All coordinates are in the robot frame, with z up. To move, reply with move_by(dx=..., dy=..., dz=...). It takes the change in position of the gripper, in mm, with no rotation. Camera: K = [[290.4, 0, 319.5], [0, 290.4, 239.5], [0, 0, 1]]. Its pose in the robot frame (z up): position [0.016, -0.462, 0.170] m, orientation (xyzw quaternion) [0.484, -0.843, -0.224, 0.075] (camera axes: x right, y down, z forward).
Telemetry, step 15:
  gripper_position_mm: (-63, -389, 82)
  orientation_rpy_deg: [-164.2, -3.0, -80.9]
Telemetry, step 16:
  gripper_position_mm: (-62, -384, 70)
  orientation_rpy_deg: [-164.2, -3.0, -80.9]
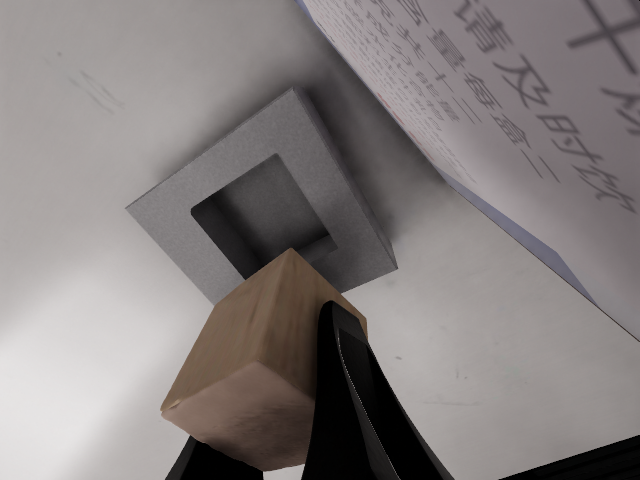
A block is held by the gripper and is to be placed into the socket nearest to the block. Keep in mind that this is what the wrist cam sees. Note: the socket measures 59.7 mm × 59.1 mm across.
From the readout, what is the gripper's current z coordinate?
70 mm

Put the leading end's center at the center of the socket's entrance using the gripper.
move_by(dx=41, dy=-6, dz=-19)

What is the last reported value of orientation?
[-164.2, -3.0, -80.9]

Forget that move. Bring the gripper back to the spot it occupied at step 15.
move_by(dx=-1, dy=-5, dz=12)
